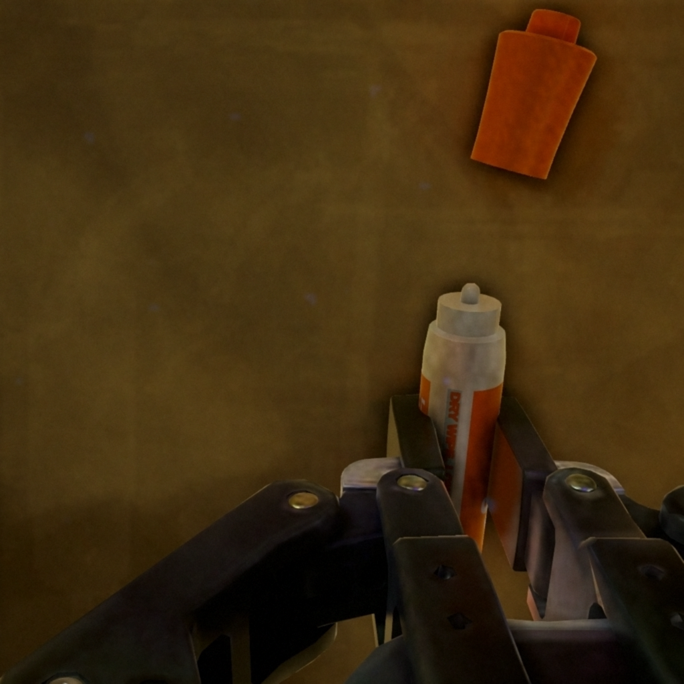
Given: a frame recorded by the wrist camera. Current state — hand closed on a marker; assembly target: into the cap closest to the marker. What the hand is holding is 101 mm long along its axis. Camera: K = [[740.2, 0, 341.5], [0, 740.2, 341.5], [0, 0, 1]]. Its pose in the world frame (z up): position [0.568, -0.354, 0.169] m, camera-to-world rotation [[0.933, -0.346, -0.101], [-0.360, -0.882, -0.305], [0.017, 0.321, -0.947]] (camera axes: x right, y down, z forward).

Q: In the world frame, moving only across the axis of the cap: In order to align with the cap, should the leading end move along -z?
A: Yes

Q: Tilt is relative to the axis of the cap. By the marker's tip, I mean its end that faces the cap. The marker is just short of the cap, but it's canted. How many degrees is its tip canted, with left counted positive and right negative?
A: +11°

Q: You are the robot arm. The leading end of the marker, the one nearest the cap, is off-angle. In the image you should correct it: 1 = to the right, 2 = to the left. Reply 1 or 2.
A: 1

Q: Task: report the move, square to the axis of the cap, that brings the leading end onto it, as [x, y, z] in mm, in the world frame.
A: [1.0, -0.7, -5.5]

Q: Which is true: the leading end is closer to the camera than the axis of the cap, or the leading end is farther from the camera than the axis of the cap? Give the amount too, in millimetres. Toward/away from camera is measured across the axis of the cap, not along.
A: Can't tell exactly from this view: probably between 17 mm closer and 5 mm farther. I'd look again from closer, or from another side.

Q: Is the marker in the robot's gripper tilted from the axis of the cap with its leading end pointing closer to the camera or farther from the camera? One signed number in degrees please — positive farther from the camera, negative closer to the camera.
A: -6

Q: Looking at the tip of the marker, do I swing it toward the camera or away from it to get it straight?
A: Away

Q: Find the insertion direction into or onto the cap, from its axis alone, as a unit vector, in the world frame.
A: [0.58, 0.81, 0.00]
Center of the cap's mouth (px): (508, 168)
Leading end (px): (471, 283)
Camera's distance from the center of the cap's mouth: 15.5 cm
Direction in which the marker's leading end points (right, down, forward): [0.03, -0.93, -0.38]
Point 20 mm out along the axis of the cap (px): (477, 264)
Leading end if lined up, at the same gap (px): (472, 278)
